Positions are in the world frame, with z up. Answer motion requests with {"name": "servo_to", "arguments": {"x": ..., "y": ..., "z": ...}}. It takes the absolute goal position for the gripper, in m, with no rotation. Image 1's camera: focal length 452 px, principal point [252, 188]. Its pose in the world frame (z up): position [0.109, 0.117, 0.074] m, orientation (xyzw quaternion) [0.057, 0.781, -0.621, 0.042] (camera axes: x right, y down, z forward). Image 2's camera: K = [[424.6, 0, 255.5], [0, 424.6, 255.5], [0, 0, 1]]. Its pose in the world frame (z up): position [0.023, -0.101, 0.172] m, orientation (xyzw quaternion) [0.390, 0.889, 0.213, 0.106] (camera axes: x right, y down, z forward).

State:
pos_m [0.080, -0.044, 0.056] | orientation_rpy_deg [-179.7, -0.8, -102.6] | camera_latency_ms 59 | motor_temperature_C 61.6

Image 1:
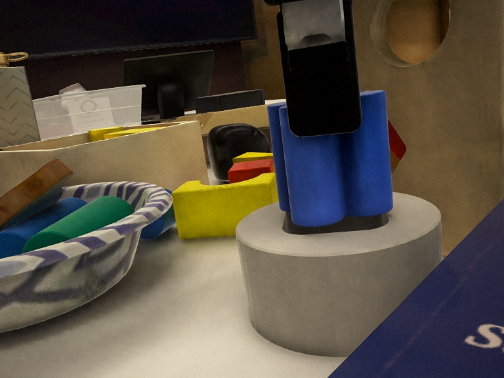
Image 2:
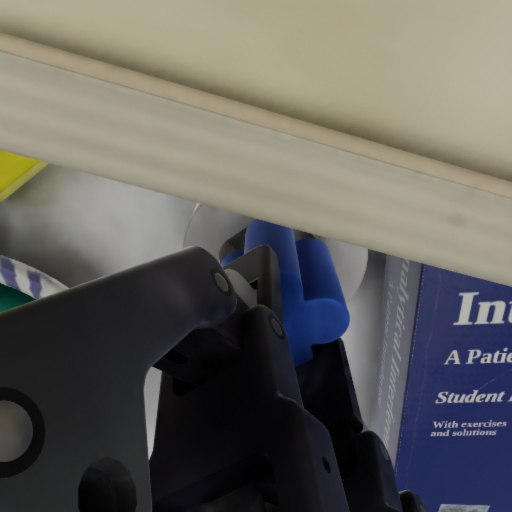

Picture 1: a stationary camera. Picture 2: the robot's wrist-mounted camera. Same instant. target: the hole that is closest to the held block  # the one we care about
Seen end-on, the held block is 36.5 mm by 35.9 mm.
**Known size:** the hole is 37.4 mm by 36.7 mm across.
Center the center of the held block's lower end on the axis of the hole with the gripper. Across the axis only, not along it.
{"name": "servo_to", "arguments": {"x": 0.080, "y": -0.044, "z": 0.056}}
